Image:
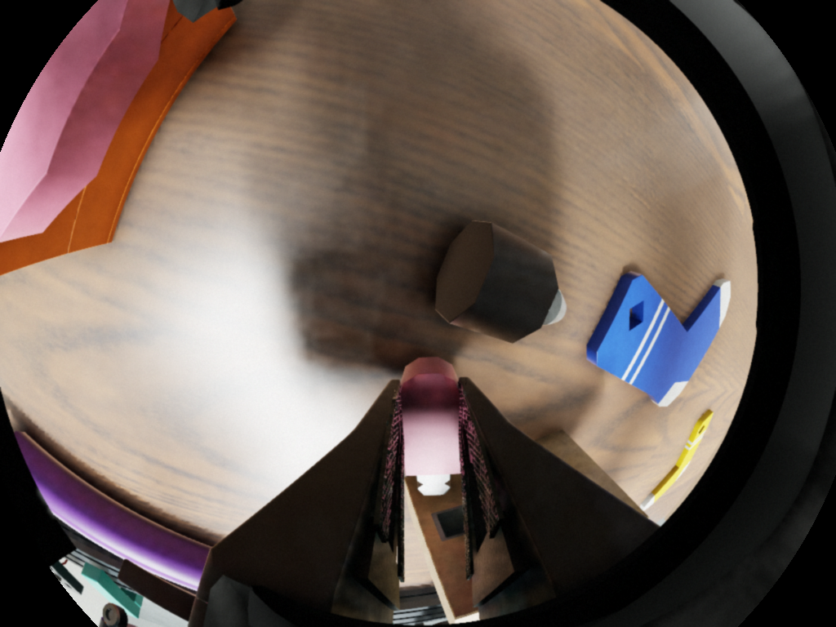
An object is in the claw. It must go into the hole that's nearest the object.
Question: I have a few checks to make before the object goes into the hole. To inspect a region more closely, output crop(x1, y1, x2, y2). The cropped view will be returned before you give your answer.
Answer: crop(320, 250, 620, 550)
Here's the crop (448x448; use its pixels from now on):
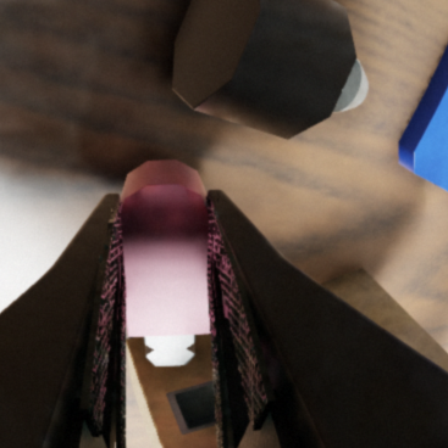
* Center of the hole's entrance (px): [218, 400]
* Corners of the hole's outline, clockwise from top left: [173, 394], [245, 373], [263, 405], [188, 429]
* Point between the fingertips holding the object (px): [164, 213]
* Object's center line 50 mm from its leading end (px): [163, 208]
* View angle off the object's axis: 39 degrees
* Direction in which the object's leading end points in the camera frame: [0.06, 0.95, 0.30]
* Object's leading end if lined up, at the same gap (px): [220, 381]
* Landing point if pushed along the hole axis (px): [171, 379]
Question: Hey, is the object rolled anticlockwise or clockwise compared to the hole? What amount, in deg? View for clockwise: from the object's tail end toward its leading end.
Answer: Clockwise, 16 degrees
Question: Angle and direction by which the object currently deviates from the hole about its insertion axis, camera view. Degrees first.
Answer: 16° clockwise
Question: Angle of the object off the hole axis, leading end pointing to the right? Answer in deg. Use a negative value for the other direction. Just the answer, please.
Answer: 0
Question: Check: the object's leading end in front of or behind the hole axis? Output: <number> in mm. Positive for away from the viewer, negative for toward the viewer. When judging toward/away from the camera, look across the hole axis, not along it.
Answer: 7
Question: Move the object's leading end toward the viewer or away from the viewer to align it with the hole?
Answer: Toward
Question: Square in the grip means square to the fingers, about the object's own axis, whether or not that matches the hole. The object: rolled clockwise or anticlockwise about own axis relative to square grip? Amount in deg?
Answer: Clockwise, 1 degree
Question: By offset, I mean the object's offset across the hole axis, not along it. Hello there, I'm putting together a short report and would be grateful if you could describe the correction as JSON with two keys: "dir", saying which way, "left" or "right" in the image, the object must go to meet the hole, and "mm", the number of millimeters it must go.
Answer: {"dir": "right", "mm": 13}
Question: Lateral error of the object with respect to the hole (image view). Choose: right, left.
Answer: Left
